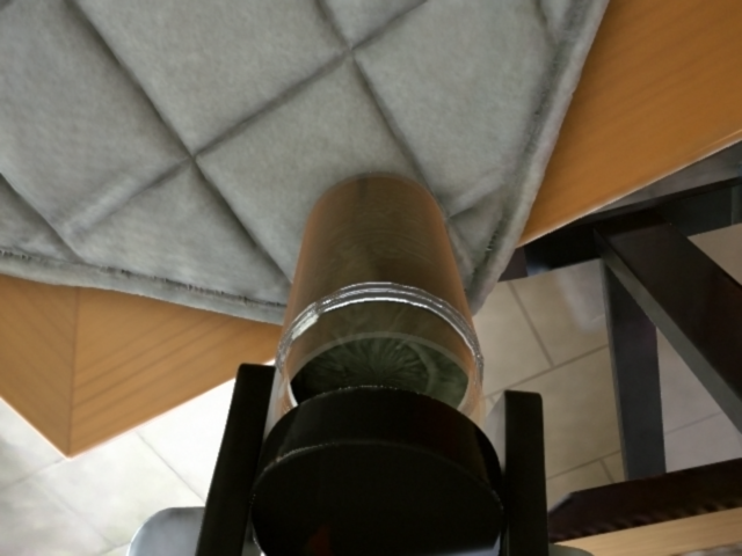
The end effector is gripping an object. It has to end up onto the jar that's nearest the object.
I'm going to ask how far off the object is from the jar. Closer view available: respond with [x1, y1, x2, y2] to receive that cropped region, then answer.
[200, 126, 630, 556]
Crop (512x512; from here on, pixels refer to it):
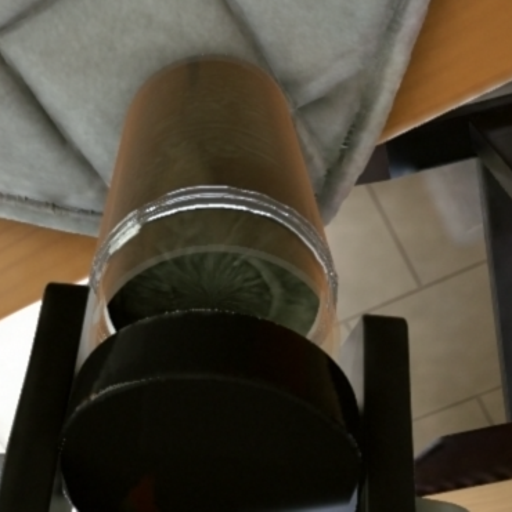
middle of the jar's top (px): (214, 350)
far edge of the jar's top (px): (216, 440)
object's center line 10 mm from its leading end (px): (208, 470)
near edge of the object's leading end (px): (210, 308)
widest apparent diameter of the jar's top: 254 px
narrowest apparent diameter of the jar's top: 195 px
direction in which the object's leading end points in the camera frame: [0.08, -0.52, 0.85]
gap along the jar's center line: 5.2 mm
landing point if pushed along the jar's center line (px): (213, 392)
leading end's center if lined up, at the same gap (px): (215, 373)
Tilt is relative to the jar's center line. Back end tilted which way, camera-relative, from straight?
Away from the camera.
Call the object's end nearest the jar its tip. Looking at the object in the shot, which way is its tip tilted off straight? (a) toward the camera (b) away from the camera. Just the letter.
a
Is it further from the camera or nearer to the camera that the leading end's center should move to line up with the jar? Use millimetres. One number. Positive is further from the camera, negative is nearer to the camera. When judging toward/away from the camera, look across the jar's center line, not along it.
-8.9
